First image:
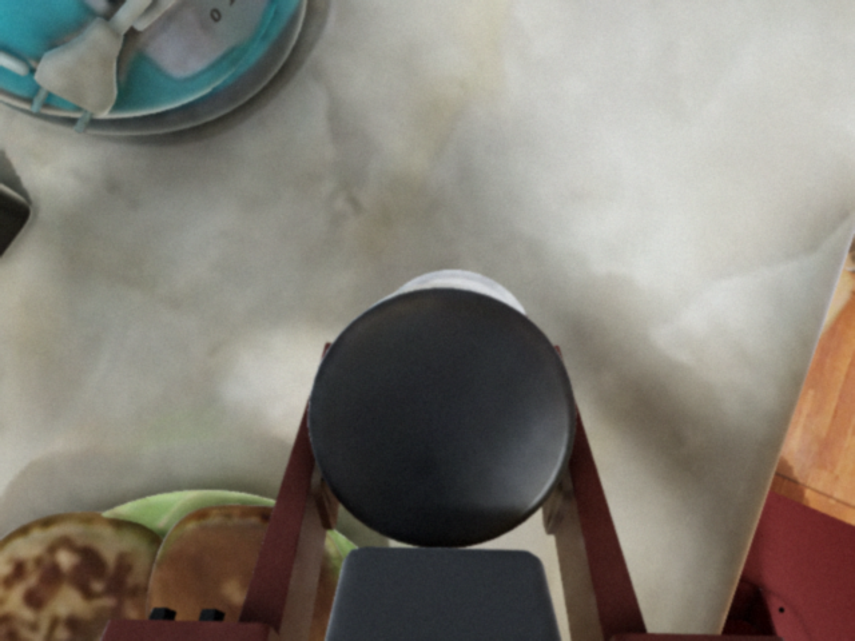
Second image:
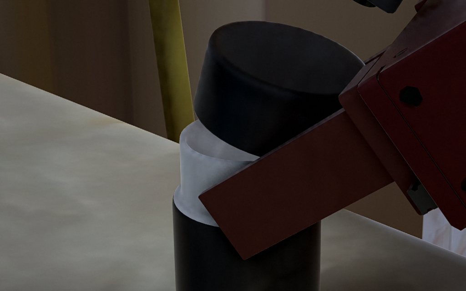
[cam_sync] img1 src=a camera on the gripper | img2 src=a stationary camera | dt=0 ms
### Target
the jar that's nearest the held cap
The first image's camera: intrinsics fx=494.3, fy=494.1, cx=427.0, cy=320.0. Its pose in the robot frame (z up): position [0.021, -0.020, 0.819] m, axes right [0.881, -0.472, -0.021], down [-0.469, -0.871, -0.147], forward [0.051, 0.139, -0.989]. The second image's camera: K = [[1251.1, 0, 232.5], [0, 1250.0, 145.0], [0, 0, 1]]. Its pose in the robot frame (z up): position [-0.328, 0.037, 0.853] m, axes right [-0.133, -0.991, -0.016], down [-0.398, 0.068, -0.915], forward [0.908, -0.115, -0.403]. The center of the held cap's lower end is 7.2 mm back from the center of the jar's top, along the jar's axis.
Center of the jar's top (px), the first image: [452, 351]
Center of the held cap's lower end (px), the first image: [440, 392]
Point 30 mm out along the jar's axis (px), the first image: [457, 338]
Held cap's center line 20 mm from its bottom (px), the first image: [441, 420]
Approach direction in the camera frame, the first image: [0.02, 0.15, 0.99]
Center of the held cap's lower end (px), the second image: [272, 121]
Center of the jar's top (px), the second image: [245, 135]
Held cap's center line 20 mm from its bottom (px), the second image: [289, 63]
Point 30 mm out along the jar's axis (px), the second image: [244, 44]
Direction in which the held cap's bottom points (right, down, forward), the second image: [-0.23, 0.85, 0.47]
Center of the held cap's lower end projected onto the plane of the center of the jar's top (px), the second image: [272, 142]
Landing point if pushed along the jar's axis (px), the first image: [440, 392]
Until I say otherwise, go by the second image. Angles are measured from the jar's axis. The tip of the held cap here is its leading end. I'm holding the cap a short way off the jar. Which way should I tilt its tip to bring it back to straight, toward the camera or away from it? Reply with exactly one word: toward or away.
toward
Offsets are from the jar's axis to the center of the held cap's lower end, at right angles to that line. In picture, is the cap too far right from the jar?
Yes
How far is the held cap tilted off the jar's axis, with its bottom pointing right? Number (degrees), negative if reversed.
-14.3
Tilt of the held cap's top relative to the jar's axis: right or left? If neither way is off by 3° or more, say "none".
Right
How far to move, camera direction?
6.2 mm away from the camera.
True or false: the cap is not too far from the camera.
True
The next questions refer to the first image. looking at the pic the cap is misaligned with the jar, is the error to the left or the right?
to the left
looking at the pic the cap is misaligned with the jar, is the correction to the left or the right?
to the right
